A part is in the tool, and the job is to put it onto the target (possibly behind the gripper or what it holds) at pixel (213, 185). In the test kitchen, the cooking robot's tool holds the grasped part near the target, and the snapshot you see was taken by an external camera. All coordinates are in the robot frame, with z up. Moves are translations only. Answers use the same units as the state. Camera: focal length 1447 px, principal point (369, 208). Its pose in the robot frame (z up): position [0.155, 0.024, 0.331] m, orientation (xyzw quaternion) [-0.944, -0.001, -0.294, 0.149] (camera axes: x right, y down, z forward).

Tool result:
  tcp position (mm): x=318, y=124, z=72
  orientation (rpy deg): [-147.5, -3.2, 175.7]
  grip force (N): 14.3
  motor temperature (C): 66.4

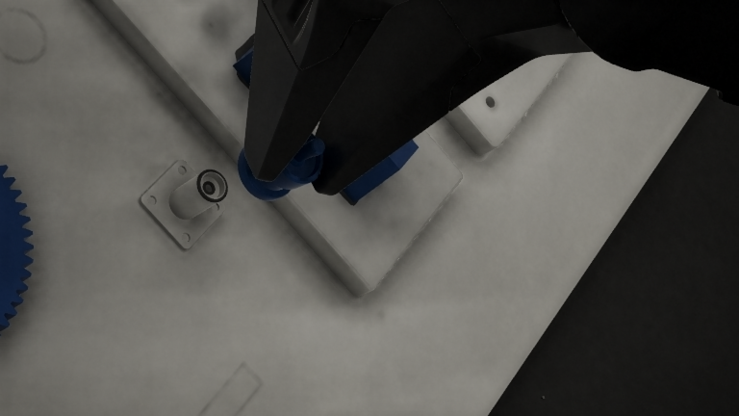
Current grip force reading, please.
14.3 N

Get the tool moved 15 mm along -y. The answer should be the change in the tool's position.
x=0, y=-15, z=0

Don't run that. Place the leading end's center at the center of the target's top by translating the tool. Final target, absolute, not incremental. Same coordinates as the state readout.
x=319, y=128, z=47
